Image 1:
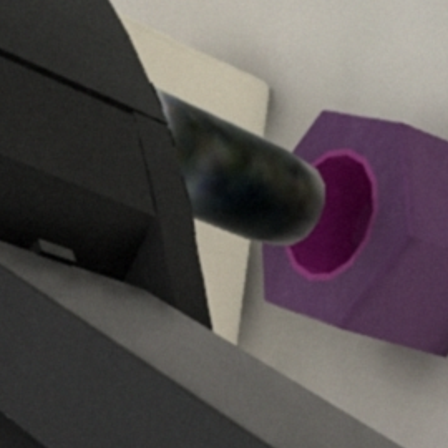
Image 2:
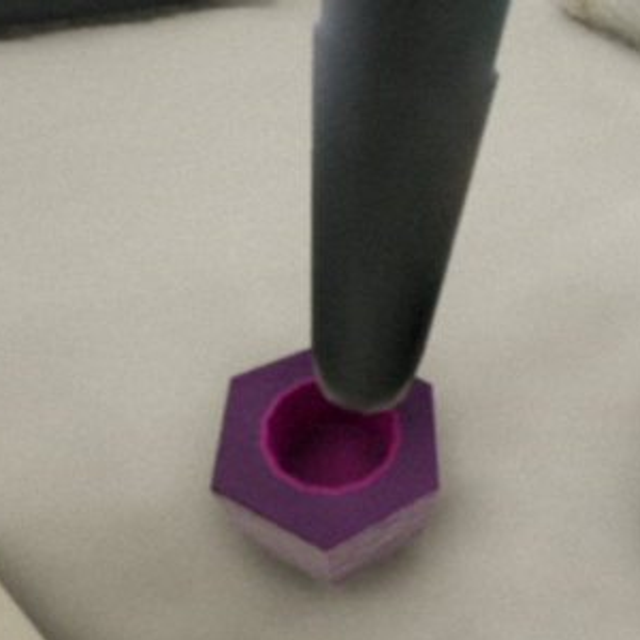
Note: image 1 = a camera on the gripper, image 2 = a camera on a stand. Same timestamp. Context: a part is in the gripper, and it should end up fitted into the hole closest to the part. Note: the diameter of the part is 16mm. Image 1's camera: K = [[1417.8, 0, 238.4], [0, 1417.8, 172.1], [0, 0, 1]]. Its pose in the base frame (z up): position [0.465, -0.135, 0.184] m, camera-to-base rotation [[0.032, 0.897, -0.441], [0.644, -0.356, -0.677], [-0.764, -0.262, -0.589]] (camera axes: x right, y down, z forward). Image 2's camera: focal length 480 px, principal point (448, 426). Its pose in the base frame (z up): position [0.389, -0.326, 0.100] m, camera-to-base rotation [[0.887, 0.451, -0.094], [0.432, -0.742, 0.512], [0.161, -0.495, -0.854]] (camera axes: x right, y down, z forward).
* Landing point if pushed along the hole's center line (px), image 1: (348, 223)
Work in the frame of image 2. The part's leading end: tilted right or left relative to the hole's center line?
Left
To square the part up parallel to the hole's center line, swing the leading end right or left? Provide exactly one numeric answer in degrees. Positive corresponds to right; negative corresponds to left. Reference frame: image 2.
5
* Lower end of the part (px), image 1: (295, 206)
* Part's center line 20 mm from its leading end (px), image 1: (211, 169)
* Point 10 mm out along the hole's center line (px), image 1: (285, 199)
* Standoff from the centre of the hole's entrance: 12 mm
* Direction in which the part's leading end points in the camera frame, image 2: [-0.23, 0.58, 0.78]
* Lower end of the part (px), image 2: (363, 380)
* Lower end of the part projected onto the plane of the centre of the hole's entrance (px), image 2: (362, 419)
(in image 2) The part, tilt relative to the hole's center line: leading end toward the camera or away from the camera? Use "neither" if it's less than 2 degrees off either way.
Toward
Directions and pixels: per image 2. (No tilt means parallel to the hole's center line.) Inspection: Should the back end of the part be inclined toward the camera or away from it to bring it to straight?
The back end should be inclined 6° toward the camera.
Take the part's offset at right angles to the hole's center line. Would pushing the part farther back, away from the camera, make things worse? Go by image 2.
Yes
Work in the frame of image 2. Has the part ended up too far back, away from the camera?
Yes
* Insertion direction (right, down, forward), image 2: [-0.16, 0.50, 0.85]
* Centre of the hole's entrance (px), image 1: (329, 214)
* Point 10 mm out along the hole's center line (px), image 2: (329, 397)
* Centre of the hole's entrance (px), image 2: (332, 429)
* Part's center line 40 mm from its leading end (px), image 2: (403, 82)
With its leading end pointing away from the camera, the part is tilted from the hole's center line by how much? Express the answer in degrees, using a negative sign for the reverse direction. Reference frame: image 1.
7
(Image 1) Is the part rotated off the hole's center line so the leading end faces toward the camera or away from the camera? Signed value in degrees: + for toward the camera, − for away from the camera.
-7
